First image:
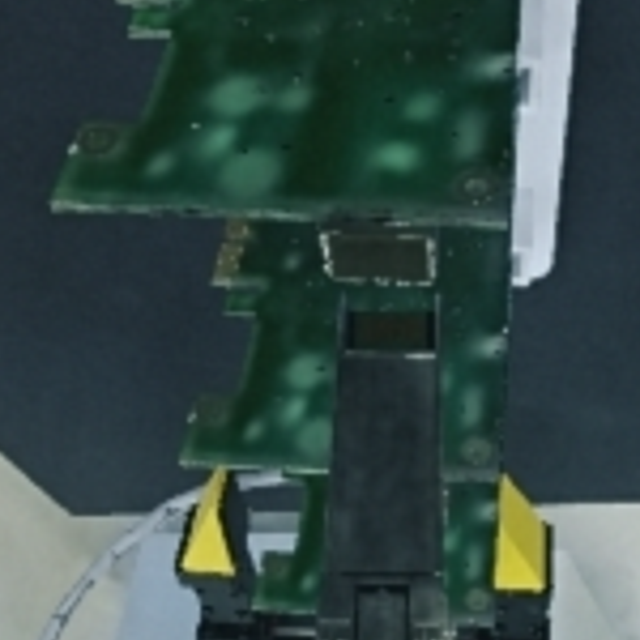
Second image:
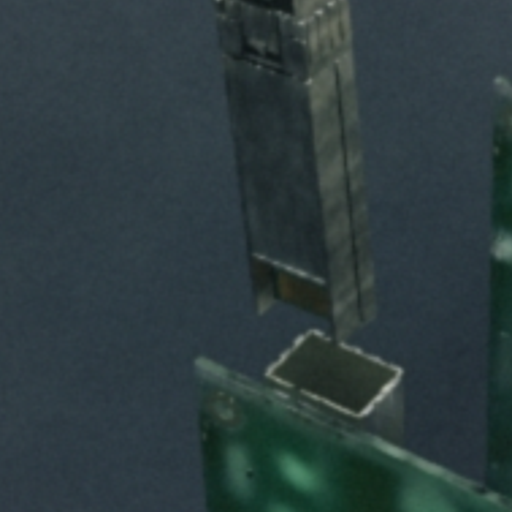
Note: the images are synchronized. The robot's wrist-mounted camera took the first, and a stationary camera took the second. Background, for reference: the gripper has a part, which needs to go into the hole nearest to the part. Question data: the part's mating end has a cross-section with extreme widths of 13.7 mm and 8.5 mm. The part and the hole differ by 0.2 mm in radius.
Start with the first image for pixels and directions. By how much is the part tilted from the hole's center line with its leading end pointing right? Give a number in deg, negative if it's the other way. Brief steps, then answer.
Leading end at (392, 306)
30 mm back along its center line: (386, 510)
If it were straight, that would be at (364, 508)
The difference has a component of 21.8 px right
At about 8.43 px/mm, that's 21.8 / 8.43 = 2.6 mm
Its rear end leans asin(2.6 / 30) = 5° that way, so its leading end points left
Final answer: -5

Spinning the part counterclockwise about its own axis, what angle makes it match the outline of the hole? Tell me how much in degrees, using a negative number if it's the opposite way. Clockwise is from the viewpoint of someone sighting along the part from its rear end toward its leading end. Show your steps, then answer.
Across its leading end, its midline runs from (341, 305) to (442, 306)
Matched to the hole, that would run from (341, 307) to (442, 305)
So it's rolled about 3° clockwise
Final answer: 3
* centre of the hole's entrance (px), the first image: (378, 258)
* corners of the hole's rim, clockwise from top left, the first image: (324, 233), (427, 237), (430, 282), (333, 278)
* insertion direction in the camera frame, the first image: [0.07, -0.82, 0.57]
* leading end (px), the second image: (316, 317)
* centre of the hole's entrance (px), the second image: (334, 373)
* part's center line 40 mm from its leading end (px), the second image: (285, 47)
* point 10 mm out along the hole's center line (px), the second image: (332, 314)
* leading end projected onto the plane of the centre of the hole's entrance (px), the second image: (317, 364)
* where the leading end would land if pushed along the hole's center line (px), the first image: (398, 260)
